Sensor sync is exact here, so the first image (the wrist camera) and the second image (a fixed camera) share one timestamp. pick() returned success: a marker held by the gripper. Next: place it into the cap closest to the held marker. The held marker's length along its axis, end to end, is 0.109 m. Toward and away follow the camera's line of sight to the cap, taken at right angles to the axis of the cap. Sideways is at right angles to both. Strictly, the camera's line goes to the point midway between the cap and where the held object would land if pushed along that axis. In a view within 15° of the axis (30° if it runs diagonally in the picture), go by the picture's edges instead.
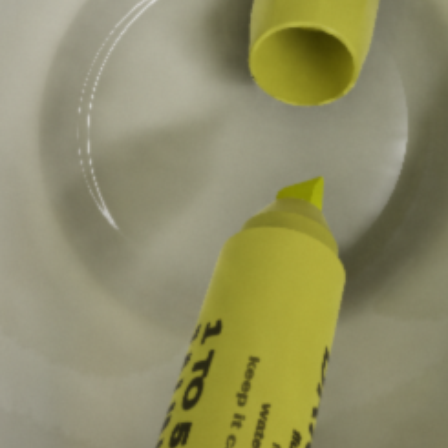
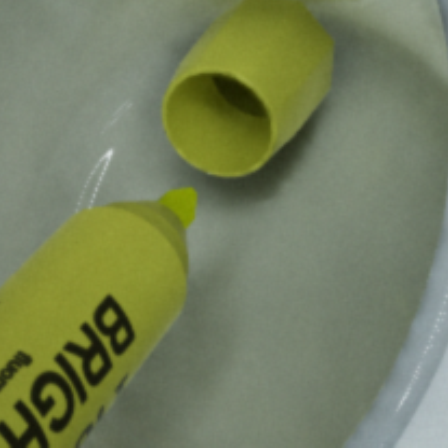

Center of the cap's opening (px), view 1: (303, 66)
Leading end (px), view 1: (309, 179)
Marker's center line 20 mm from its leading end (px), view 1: (278, 294)
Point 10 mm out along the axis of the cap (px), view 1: (293, 114)
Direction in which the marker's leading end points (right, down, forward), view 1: [0.29, -0.77, 0.56]
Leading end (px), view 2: (184, 198)
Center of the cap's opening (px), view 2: (218, 123)
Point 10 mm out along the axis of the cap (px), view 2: (190, 158)
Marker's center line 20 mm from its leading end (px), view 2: (105, 288)
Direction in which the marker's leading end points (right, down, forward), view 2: [0.40, -0.39, 0.83]
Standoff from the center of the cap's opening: 21 mm
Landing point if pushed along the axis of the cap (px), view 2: (243, 119)
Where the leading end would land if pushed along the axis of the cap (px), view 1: (328, 72)
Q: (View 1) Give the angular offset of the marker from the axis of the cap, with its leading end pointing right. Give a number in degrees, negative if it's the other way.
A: +3
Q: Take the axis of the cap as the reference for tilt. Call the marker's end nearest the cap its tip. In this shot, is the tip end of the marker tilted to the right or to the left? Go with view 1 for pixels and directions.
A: It's tilted to the right.
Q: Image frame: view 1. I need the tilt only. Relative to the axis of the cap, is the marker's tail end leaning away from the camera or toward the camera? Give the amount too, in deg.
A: 1° toward
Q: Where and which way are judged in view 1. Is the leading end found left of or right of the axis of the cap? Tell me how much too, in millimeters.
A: 4 mm right
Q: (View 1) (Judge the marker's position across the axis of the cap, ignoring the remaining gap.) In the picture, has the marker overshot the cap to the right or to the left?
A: It has overshot to the right.
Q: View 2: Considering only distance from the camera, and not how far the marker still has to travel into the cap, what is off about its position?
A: It is too close to the camera
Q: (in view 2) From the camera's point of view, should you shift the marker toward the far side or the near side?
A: The far side
